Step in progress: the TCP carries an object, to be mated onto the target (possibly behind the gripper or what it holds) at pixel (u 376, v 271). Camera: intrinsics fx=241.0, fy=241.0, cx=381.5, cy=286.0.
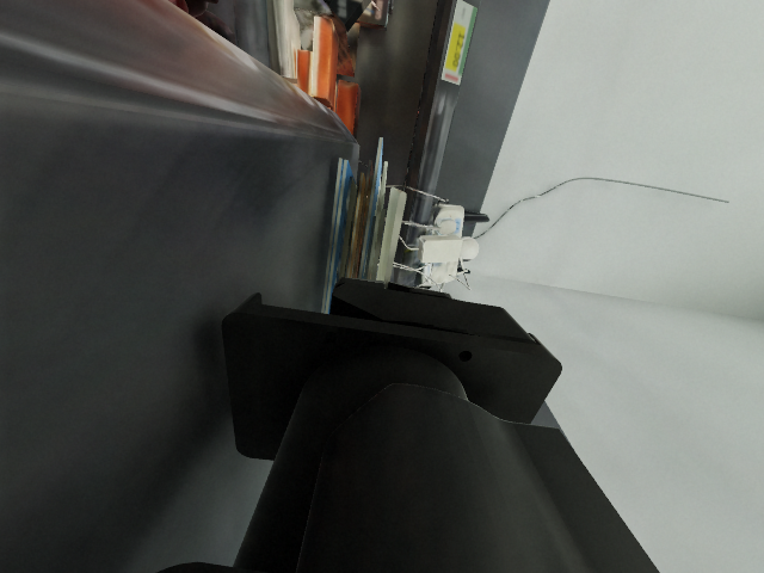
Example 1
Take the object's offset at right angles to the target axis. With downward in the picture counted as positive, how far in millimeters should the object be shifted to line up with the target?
+17 mm

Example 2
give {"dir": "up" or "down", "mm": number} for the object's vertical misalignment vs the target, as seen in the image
{"dir": "up", "mm": 17}

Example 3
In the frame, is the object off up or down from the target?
up
